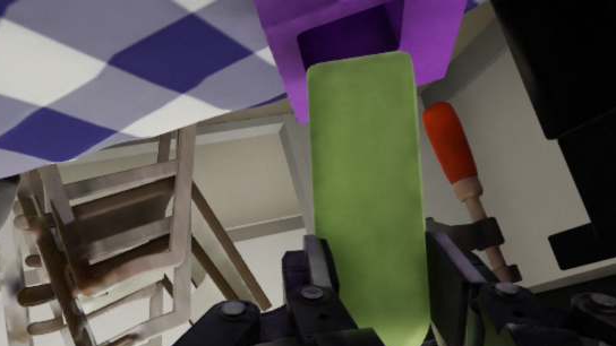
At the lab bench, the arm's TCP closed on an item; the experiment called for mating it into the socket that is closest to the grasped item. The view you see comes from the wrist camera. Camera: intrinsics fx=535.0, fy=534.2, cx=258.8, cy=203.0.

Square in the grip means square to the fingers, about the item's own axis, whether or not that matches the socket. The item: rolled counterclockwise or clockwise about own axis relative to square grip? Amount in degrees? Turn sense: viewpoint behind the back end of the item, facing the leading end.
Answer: counterclockwise, 19°
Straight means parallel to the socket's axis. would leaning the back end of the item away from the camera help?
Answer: no
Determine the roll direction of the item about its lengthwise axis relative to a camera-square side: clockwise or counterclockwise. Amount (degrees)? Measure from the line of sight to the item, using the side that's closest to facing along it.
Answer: counterclockwise, 7°
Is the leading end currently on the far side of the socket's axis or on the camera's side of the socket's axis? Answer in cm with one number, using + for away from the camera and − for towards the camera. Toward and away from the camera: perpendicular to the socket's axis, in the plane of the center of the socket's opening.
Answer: -0.2
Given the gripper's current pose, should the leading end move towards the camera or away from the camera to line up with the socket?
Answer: away
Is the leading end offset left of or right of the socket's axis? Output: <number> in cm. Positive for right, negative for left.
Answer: 0.1
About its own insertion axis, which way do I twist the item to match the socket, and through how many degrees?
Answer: Clockwise, through 9 degrees.
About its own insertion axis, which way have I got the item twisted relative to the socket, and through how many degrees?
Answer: Counterclockwise, through 9 degrees.
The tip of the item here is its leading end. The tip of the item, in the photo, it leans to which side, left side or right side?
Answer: right
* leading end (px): [362, 70]
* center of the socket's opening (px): [351, 42]
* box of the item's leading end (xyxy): [305, 46, 414, 89]
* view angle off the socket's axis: 62°
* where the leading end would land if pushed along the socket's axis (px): [352, 39]
